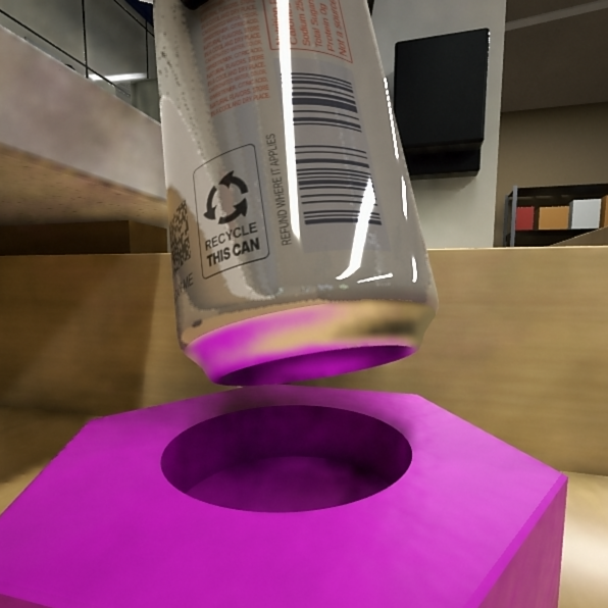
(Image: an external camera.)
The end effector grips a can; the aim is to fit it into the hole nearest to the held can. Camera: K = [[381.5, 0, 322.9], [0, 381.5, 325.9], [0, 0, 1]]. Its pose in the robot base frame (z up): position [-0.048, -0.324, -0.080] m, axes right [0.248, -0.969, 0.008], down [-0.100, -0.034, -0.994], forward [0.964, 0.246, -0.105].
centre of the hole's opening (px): (290, 442)
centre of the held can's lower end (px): (317, 368)
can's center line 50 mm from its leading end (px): (286, 175)
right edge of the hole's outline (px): (407, 440)
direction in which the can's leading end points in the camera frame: [0.16, 0.96, -0.23]
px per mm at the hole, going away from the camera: 1.7
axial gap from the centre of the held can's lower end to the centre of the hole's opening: 19.6 mm
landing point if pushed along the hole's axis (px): (316, 452)

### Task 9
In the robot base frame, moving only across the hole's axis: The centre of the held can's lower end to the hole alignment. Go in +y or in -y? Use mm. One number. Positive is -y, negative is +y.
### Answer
-7.9

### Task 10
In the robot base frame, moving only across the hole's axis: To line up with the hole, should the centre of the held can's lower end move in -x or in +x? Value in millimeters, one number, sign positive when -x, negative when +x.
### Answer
-3.9

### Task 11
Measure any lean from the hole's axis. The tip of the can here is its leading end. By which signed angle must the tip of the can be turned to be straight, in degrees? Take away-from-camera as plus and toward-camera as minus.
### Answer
+20°

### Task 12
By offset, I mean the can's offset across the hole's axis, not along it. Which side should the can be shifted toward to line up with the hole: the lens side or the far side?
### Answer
the far side

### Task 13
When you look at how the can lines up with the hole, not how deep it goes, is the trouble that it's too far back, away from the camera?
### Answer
No

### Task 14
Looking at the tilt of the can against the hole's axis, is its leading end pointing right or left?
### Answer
right

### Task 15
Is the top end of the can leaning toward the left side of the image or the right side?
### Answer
Left side

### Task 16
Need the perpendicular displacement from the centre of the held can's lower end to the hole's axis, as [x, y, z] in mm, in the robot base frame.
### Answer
[3.9, 7.9, 0.0]

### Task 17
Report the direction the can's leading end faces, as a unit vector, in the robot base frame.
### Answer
[-0.28, -0.24, -0.93]
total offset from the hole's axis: 8.8 mm
